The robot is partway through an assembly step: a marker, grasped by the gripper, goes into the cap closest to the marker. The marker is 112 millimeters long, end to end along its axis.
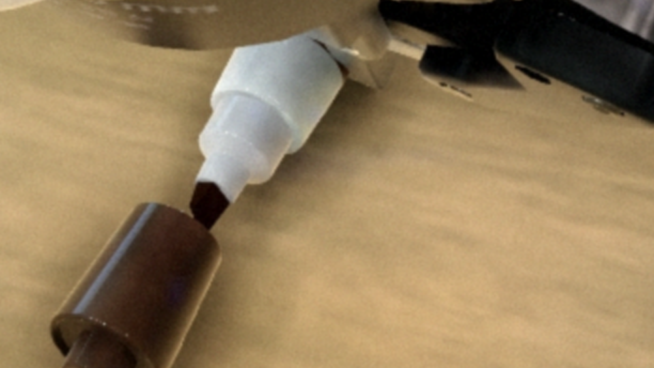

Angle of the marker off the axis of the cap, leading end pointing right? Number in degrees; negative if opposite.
0

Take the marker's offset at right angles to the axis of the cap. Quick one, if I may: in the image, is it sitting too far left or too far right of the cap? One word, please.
right

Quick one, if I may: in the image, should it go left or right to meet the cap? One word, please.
left

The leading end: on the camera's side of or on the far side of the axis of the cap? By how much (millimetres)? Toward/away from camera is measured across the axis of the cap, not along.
Far side, 0.4 mm
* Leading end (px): (196,227)
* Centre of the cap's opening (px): (176,234)
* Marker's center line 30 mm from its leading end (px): (285,77)
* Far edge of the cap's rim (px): (166,252)
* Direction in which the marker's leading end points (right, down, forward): [-0.46, 0.76, -0.46]
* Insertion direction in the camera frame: [-0.46, 0.76, -0.46]
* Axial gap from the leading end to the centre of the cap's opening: 2.8 mm
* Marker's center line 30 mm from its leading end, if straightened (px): (285,76)
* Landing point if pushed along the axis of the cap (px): (187,242)
